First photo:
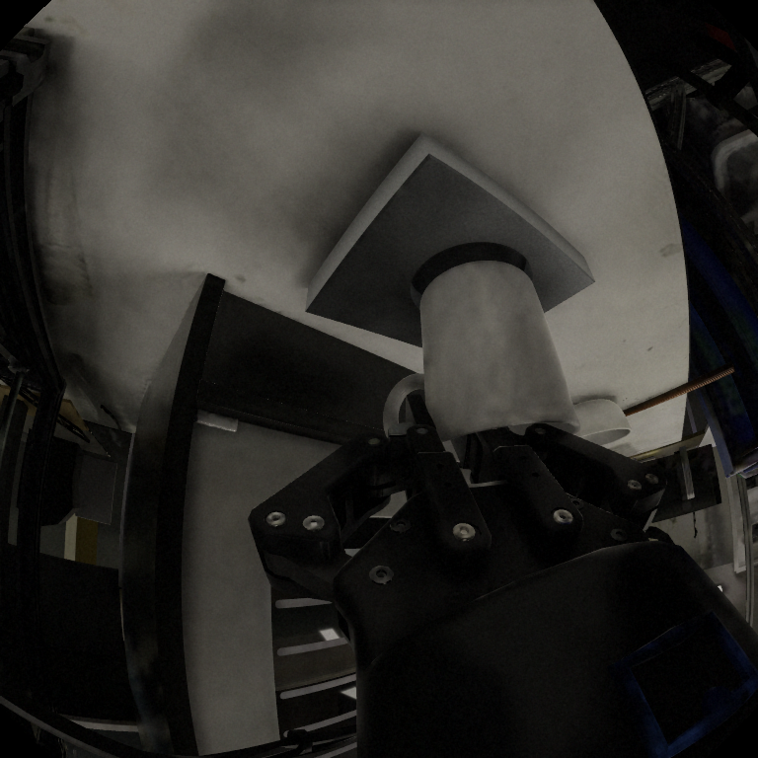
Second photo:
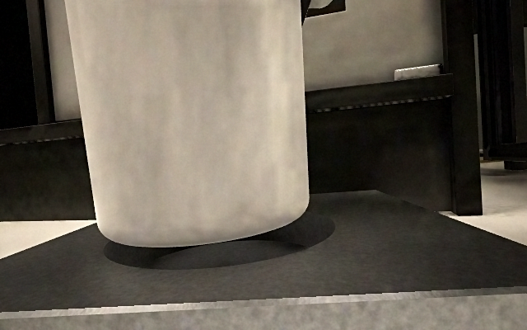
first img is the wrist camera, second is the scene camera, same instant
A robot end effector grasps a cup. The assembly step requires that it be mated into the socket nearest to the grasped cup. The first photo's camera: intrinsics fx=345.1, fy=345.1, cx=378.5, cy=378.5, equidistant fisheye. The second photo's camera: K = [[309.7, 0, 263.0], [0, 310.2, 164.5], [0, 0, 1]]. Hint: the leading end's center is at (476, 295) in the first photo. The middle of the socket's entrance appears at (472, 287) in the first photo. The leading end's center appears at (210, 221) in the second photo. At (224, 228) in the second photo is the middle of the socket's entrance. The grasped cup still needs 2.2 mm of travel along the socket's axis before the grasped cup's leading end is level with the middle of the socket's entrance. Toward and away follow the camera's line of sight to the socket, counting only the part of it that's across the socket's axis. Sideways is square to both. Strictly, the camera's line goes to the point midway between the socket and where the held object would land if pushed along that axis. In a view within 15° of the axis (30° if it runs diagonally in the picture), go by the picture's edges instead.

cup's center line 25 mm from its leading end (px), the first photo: (485, 334)
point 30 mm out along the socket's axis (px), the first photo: (482, 334)
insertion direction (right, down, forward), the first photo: [-0.02, -0.91, 0.42]
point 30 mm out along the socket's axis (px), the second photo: (217, 132)
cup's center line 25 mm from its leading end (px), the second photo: (203, 142)
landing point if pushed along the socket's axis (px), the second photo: (211, 227)
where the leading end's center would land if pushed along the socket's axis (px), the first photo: (475, 292)

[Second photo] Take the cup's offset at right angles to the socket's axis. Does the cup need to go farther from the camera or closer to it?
Closer to the camera, by 3.1 mm.
